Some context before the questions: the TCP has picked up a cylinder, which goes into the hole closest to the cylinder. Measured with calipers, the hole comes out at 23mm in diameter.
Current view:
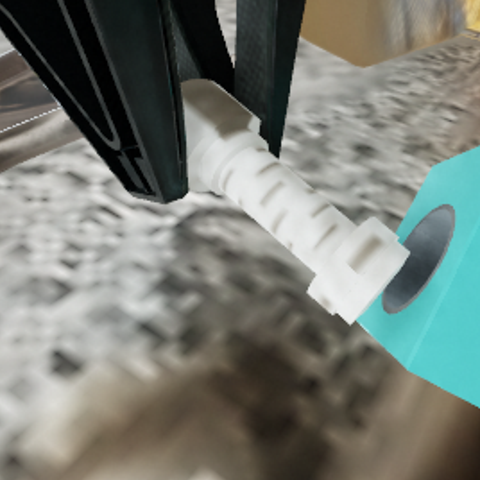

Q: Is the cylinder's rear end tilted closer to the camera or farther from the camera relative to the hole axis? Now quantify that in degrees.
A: 19° farther
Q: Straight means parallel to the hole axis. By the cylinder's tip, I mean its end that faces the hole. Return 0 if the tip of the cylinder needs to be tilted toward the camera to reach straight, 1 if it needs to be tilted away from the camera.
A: 1
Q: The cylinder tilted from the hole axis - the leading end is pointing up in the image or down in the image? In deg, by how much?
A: 10° down
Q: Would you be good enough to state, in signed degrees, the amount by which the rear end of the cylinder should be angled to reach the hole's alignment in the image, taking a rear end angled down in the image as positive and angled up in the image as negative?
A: +10°
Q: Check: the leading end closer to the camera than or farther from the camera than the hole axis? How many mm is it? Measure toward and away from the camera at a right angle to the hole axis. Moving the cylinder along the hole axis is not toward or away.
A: 6.9 mm closer
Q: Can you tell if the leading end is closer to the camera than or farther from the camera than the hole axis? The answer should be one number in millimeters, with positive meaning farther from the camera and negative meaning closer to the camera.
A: -6.9
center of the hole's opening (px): (416, 256)
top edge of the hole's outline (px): (443, 208)
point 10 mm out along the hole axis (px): (376, 232)
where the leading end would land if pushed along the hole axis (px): (405, 302)
